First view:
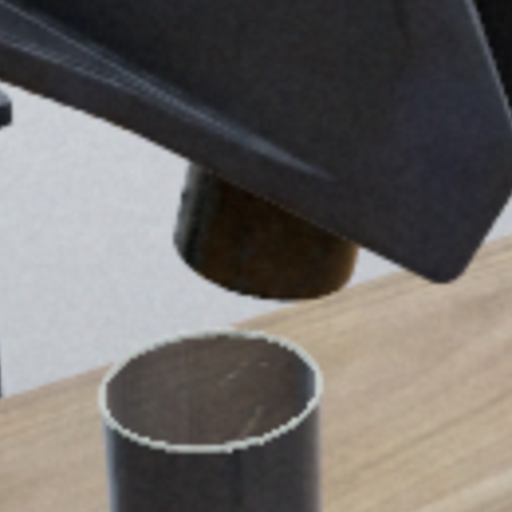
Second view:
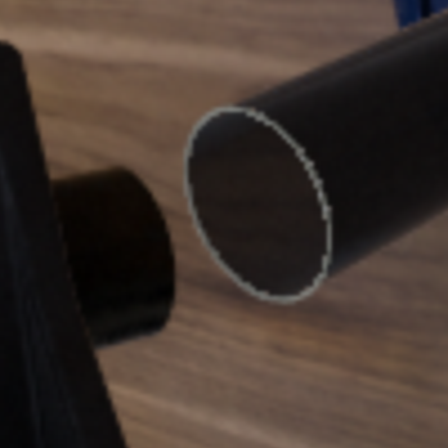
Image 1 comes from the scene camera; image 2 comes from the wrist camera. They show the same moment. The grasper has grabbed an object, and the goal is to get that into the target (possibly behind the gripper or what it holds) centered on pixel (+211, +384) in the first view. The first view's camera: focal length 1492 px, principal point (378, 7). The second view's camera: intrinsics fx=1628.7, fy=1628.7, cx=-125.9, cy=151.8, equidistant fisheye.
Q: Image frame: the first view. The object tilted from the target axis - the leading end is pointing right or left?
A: left

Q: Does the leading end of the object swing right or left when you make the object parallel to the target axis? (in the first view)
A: right

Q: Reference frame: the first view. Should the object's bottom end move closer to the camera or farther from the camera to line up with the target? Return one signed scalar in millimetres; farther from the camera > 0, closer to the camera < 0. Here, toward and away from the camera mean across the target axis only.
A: -4

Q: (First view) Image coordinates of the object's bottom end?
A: (263, 256)

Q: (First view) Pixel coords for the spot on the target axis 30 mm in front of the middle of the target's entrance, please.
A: (195, 51)

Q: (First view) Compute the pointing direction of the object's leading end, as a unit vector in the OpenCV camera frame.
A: [-0.22, 0.93, 0.29]

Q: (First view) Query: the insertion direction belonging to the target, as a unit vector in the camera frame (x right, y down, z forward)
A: [0.01, 0.95, 0.30]

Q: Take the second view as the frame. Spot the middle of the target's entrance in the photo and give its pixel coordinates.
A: (253, 206)

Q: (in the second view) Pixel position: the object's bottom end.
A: (134, 250)

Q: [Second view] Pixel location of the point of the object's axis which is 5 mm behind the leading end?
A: (86, 262)

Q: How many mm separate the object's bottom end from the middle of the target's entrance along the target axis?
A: 10 mm

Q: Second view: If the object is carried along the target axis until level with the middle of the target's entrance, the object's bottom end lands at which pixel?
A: (210, 213)

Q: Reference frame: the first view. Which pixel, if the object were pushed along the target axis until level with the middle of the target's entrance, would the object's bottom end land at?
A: (266, 353)
